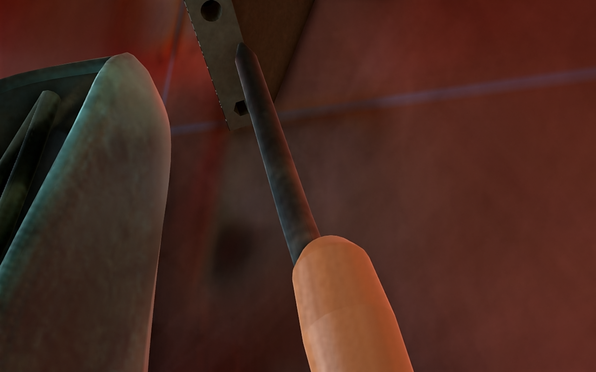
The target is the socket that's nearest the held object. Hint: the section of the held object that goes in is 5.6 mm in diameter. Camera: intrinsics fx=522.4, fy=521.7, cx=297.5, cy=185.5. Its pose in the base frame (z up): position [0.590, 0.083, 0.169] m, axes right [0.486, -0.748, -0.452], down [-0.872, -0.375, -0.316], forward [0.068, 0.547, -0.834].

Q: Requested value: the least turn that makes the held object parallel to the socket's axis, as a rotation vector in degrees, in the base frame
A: [-1, 3, 5]
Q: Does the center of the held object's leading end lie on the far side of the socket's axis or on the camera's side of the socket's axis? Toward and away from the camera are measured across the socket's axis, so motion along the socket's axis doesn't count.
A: Far side
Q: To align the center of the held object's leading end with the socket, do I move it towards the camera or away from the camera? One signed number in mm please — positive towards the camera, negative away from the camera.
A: 3.5
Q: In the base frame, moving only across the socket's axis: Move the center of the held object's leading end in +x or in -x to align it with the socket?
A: -x
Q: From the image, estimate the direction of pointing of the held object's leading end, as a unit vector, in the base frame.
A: [0.52, 0.80, -0.30]
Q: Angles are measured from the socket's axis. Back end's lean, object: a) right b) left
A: b
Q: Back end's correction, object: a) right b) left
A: a
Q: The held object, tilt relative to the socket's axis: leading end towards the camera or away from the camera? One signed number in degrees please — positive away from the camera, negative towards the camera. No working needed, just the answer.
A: -4.0
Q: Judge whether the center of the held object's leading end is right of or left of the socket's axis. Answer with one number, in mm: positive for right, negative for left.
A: 3.6
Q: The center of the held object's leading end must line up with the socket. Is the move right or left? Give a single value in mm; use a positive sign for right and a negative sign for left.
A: -3.6
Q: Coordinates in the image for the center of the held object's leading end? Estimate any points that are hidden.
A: (241, 45)
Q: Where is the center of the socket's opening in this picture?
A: (211, 10)
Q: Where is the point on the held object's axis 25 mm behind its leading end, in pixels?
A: (256, 96)
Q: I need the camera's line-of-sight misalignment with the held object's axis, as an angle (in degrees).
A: 27.4
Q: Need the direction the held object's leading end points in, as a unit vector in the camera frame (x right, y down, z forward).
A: [-0.21, -0.66, 0.73]
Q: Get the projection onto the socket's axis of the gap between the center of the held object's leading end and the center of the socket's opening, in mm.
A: 23.5
